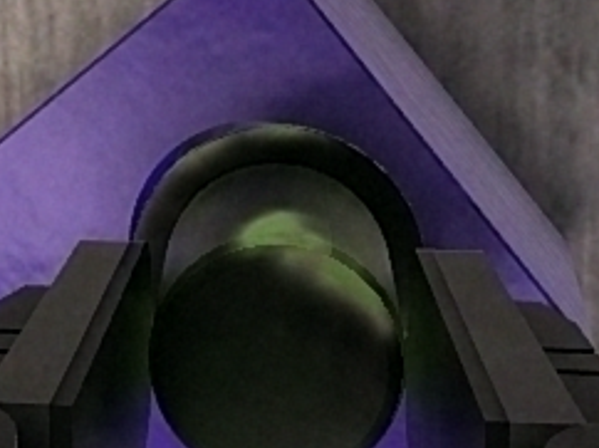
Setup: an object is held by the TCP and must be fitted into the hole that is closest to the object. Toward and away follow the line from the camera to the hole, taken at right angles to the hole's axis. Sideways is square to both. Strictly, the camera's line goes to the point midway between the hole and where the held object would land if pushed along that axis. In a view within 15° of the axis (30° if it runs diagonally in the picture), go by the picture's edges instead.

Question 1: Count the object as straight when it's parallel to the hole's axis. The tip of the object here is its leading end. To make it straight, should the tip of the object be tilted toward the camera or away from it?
The tip should be tilted 8° toward the camera.

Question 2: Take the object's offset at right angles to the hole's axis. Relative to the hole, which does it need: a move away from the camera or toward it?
away

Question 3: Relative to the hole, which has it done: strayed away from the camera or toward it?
toward

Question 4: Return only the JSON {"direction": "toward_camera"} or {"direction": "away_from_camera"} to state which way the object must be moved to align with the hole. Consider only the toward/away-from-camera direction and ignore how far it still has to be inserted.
{"direction": "away_from_camera"}

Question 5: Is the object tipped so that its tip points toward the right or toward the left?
Its tip points toward the left.

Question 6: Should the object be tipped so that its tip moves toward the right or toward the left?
Its tip should move toward the right.

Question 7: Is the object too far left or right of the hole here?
right

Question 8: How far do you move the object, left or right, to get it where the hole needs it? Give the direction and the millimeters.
2.1 mm left
